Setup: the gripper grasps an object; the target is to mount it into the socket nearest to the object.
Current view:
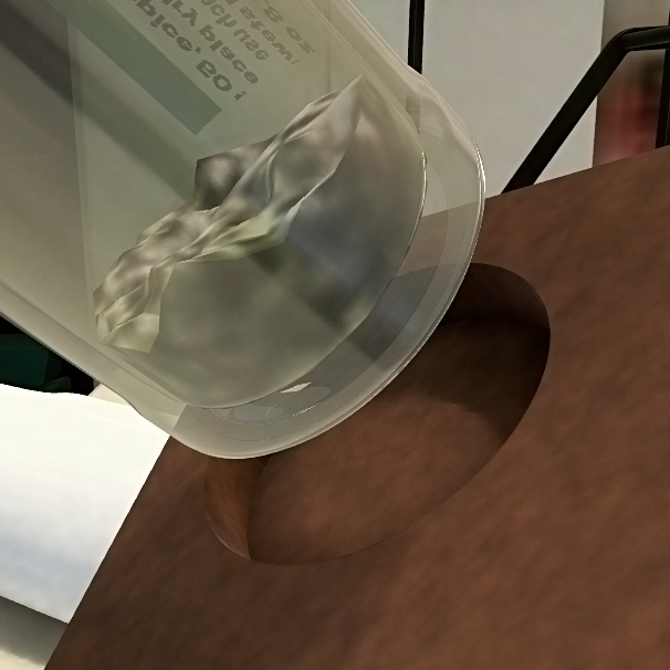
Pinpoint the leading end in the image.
[308, 284]
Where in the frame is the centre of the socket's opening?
[360, 406]
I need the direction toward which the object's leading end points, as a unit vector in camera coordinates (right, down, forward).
[0.72, 0.41, 0.57]
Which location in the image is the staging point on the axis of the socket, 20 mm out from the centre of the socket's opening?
[272, 298]
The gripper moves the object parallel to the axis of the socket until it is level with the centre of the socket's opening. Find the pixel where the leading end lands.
[386, 383]
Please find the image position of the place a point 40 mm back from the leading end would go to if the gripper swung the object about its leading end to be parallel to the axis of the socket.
[94, 7]
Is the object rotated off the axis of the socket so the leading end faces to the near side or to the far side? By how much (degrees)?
far side, 7.9°
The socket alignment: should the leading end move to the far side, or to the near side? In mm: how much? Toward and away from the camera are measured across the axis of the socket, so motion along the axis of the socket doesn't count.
0 mm
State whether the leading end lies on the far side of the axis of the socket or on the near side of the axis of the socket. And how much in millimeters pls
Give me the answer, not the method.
0 mm
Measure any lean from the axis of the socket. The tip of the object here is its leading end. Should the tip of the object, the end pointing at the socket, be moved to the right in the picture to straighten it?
No
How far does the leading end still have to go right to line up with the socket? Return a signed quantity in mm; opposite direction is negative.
-4
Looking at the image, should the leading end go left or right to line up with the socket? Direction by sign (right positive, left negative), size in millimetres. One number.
-4
